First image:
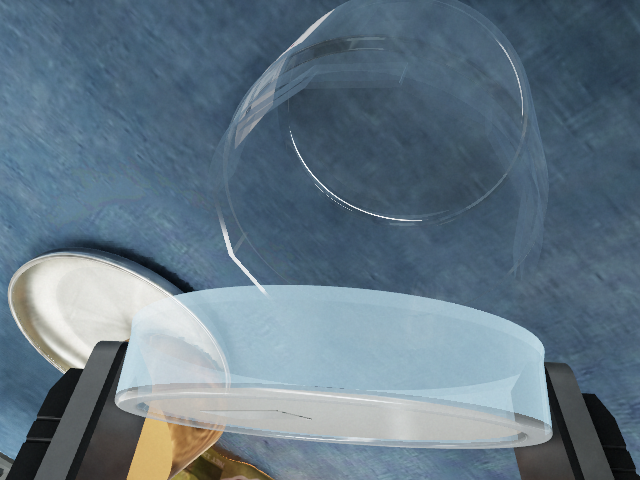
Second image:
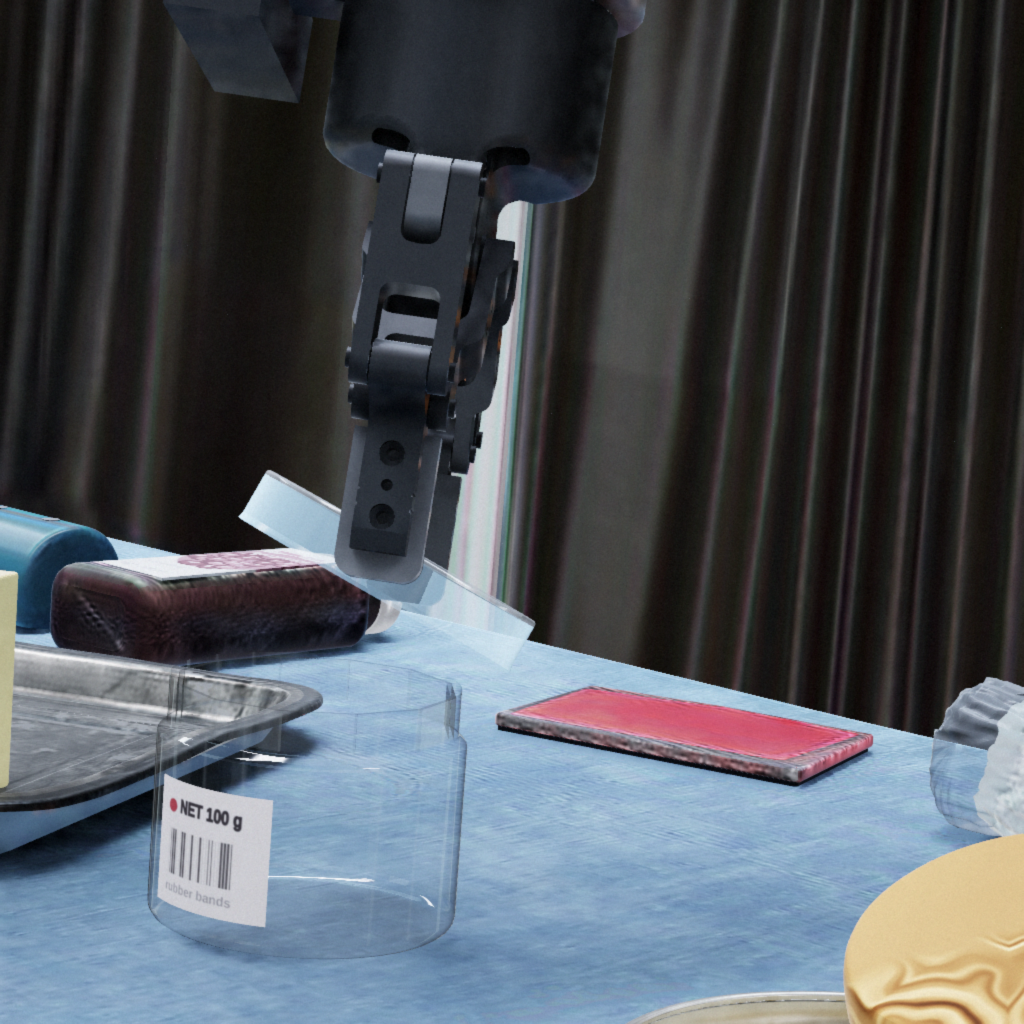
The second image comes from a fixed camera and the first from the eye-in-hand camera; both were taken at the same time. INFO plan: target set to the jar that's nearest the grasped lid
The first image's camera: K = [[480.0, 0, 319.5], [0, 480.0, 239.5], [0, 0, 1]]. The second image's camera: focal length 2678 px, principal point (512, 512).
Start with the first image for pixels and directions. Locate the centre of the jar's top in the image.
(360, 236)
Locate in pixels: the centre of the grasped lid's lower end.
(333, 355)
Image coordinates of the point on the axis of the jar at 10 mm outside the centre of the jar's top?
(351, 262)
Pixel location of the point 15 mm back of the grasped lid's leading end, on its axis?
(328, 429)
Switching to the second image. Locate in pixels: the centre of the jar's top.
(317, 683)
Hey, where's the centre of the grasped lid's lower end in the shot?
(374, 594)
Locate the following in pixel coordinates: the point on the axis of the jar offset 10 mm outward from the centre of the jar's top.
(319, 646)
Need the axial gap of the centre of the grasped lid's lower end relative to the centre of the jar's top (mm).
25.3 mm
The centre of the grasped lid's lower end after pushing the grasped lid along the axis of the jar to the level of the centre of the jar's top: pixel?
(368, 687)
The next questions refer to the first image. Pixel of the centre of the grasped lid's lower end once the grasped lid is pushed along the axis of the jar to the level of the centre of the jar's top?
(356, 278)
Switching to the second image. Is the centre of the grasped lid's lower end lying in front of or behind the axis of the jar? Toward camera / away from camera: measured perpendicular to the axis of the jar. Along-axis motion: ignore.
In front
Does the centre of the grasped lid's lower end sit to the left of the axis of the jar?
No
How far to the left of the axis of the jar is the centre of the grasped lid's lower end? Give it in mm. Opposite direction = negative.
-13.8
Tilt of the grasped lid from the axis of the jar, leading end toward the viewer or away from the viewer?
Toward
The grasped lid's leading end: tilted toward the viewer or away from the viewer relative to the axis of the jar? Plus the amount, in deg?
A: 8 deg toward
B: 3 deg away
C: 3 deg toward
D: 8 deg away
A
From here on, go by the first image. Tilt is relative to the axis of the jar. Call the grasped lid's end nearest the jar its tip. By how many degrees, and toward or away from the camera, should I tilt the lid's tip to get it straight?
24 degrees, away from the camera.
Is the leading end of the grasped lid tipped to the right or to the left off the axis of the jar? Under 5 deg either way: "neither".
Left
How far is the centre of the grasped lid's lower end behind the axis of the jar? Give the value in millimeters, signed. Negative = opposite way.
+13.7
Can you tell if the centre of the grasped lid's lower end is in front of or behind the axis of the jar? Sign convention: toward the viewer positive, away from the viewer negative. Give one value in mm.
-13.7
